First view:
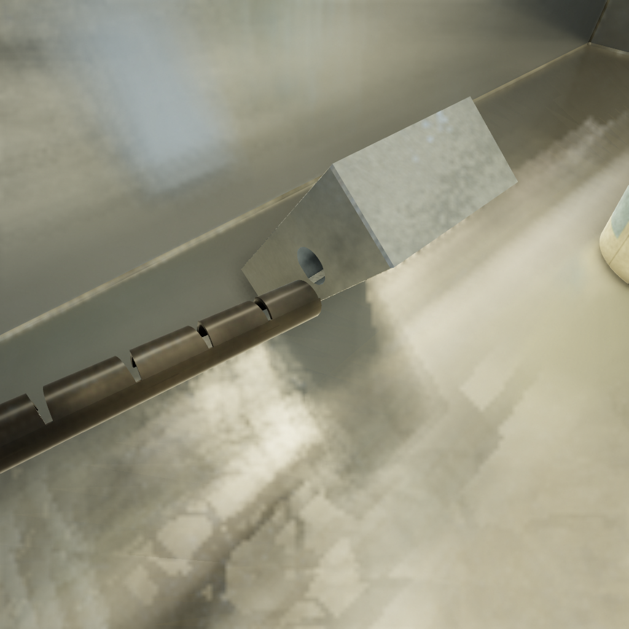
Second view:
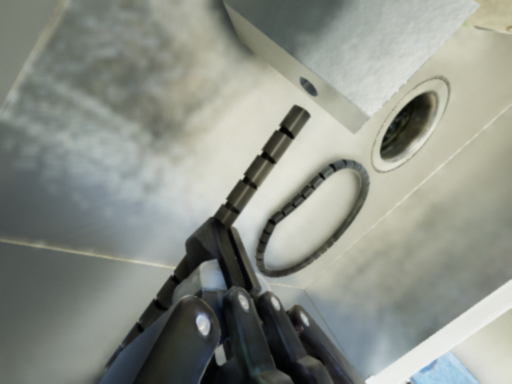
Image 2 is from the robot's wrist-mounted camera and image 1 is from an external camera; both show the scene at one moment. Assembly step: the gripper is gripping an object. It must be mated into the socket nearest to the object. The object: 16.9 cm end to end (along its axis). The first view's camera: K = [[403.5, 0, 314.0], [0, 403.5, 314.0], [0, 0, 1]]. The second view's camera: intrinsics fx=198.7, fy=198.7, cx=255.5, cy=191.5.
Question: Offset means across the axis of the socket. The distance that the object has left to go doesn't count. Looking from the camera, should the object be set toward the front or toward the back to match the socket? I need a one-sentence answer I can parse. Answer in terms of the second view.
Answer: It should be set toward the front.

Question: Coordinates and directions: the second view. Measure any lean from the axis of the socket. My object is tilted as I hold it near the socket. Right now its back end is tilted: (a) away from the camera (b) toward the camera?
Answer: b

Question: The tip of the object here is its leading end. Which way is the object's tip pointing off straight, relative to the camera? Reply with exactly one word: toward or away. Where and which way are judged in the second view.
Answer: away

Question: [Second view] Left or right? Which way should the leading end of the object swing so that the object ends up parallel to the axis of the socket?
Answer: Right

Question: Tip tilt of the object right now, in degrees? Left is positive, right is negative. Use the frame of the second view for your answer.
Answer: +6°
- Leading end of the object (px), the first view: (308, 297)
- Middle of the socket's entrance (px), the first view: (310, 266)
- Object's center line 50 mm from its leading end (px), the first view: (113, 386)
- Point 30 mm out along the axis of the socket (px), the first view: (218, 322)
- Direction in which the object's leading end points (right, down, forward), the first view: [0.75, -0.37, 0.54]
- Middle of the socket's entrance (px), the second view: (308, 87)
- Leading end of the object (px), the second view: (303, 109)
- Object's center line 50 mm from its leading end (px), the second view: (245, 188)
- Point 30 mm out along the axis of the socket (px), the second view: (265, 135)
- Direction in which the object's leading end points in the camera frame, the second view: [0.59, -0.81, -0.03]
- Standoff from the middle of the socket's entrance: 7.3 mm
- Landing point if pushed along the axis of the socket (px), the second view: (313, 98)
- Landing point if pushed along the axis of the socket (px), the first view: (329, 283)
